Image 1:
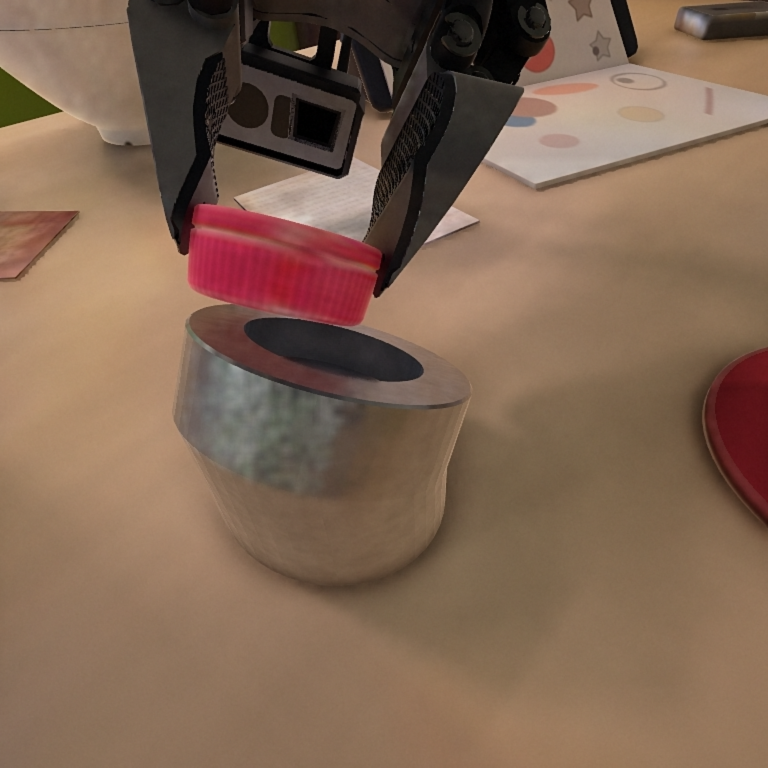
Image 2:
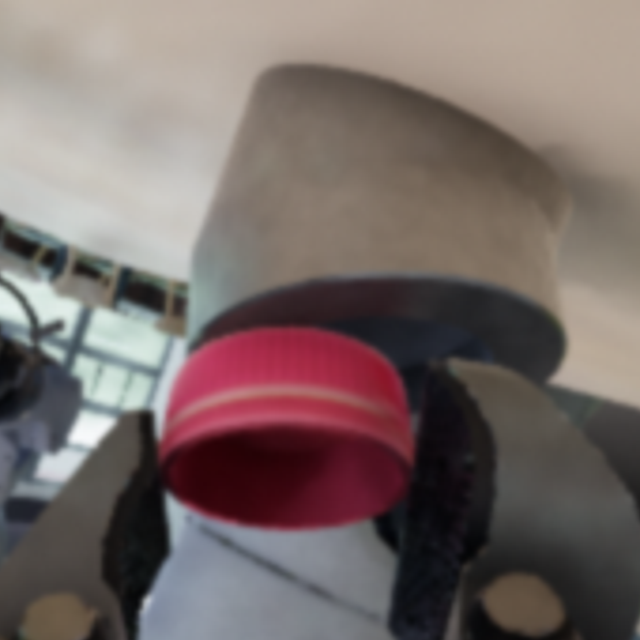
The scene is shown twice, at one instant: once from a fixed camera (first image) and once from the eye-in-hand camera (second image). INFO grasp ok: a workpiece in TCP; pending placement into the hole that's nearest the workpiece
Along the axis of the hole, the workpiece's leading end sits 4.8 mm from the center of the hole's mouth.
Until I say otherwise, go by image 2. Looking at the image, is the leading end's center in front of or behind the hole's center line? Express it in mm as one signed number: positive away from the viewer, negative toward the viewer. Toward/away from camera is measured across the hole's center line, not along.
-4.6
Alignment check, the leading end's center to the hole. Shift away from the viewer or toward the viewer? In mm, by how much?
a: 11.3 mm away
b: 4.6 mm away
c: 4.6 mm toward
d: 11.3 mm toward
b
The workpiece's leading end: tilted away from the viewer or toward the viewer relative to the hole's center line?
away
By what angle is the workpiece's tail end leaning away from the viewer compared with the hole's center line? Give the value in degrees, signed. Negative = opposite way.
-8
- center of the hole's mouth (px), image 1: (336,346)
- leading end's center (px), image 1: (277,308)
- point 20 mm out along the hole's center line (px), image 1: (357,260)
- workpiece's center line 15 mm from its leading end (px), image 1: (290,242)
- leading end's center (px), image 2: (286,390)
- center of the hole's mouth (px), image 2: (369,374)
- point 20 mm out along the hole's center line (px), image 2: (374,482)
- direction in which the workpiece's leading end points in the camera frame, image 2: [0.04, -0.88, 0.48]
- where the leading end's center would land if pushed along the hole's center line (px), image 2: (286,365)
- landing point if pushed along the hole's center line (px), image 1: (273,328)
